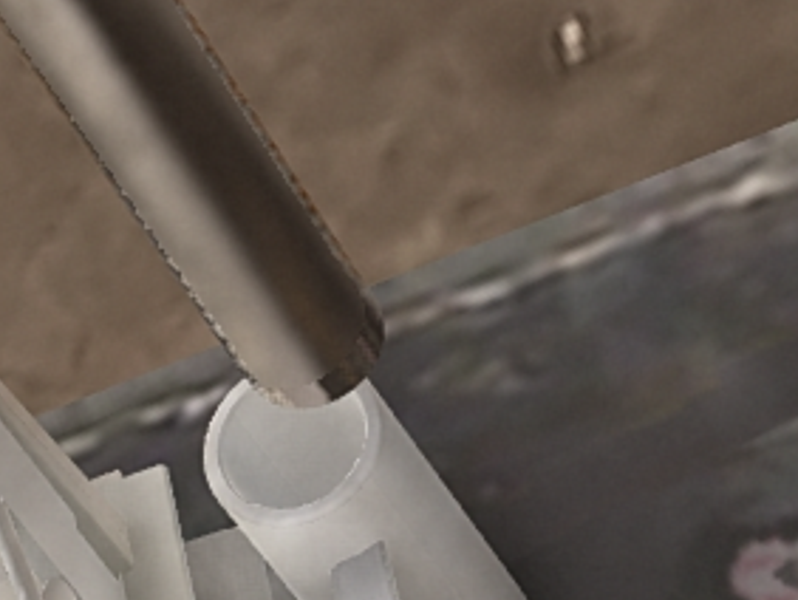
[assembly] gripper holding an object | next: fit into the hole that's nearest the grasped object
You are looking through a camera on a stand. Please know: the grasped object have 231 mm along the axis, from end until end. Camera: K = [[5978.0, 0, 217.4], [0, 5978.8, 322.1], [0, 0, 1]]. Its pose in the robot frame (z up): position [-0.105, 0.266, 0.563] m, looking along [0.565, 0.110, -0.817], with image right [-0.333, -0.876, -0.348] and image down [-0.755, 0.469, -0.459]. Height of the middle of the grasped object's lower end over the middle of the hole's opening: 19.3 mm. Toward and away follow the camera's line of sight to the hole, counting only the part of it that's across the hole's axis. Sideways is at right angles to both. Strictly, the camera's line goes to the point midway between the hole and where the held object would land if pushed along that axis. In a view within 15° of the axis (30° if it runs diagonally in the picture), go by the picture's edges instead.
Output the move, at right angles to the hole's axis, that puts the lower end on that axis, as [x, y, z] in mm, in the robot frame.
[3.3, 8.6, 0.0]
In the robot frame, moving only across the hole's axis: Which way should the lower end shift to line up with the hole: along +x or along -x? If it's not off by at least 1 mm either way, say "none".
+x
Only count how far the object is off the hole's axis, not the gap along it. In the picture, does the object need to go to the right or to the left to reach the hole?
It needs to go to the left.
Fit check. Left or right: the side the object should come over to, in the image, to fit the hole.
Left
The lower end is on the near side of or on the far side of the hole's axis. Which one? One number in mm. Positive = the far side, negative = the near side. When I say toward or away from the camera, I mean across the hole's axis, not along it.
-4.8
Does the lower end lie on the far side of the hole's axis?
No
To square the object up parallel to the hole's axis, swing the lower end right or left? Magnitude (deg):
Right, 1 degree
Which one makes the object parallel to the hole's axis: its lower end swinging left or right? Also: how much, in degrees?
Right, 1 degree
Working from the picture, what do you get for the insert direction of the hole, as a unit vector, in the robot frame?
[0.00, 0.00, -1.00]
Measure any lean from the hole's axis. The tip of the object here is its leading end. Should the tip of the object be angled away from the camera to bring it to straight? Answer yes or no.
no
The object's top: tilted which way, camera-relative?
Toward the camera.
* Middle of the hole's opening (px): (291, 438)
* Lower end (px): (312, 340)
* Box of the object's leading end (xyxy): [240, 274, 384, 408]
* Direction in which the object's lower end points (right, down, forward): [0.32, 0.45, 0.83]
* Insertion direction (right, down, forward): [0.35, 0.46, 0.82]
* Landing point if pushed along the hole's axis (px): (373, 424)
